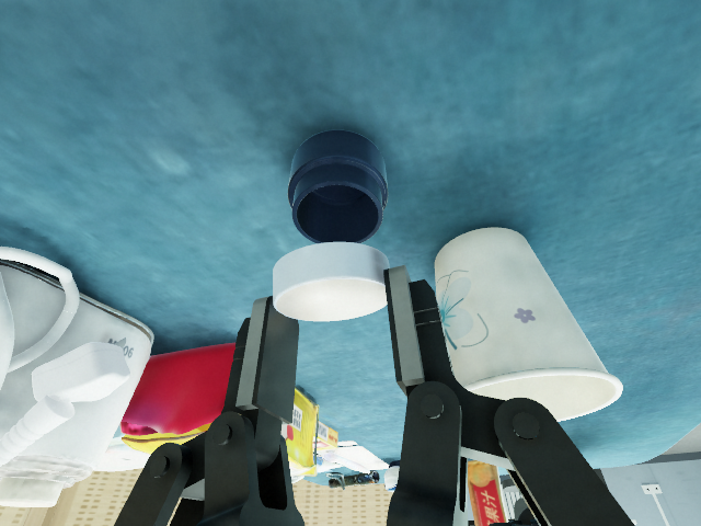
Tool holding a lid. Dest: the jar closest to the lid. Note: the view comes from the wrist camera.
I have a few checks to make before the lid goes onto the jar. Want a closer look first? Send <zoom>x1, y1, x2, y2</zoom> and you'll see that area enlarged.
<zoom>220, 190, 450, 420</zoom>
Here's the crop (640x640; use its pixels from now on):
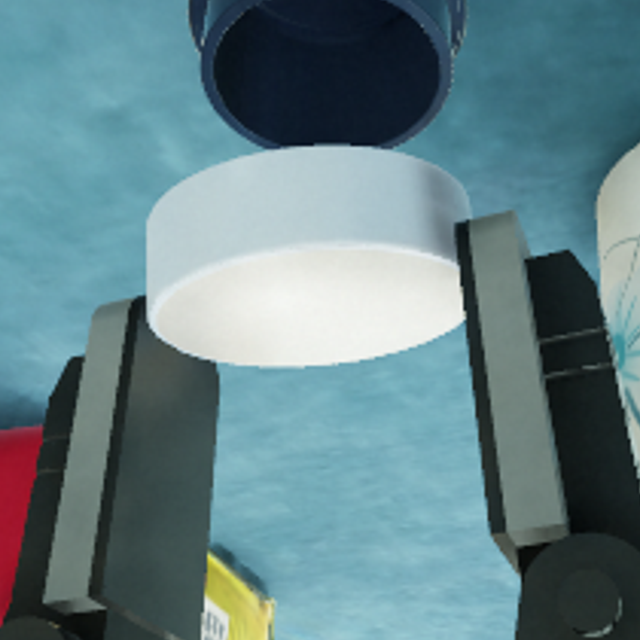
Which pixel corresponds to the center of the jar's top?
x=327, y=78
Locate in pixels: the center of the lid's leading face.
x=310, y=225
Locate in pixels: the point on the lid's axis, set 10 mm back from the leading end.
x=316, y=299
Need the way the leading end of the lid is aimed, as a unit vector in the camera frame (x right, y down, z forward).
[-0.10, -0.89, 0.44]
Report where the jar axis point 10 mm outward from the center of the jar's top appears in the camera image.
x=326, y=129
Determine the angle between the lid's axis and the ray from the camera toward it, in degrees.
65
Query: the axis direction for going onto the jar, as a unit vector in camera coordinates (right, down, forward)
[-0.01, -0.78, 0.63]
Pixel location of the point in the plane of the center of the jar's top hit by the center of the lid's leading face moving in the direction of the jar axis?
x=314, y=77
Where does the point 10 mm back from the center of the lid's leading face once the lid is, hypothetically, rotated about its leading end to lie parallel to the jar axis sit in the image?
x=308, y=291
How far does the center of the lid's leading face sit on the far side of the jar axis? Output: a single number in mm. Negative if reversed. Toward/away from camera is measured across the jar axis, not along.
0
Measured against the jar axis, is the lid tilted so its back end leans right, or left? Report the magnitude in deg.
6 deg right
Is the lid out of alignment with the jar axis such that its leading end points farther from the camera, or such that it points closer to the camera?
closer
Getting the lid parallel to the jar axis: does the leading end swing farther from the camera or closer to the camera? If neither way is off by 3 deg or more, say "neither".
farther
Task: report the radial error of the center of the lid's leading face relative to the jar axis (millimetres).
2
